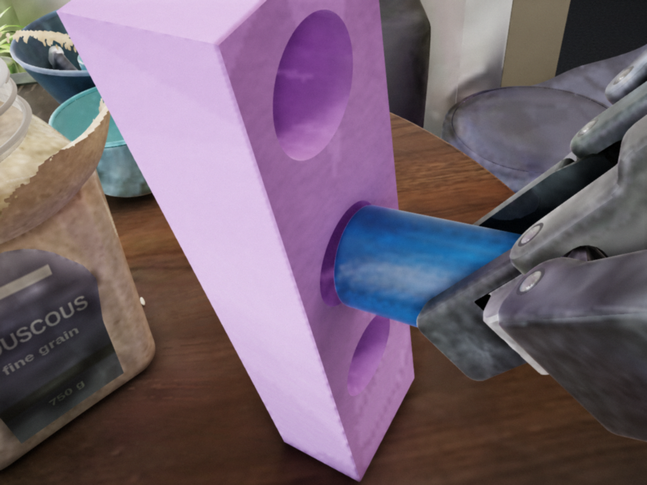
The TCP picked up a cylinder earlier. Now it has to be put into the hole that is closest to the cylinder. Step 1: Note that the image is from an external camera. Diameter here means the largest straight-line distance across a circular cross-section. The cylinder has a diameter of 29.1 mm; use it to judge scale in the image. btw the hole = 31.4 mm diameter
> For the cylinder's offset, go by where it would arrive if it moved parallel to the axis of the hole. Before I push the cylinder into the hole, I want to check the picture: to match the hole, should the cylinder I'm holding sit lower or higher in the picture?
lower
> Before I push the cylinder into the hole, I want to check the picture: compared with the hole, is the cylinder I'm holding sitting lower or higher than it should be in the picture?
higher
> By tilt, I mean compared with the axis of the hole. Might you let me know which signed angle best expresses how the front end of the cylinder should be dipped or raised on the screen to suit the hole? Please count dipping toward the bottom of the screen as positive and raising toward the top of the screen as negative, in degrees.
-5°
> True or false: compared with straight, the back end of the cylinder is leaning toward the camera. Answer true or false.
true
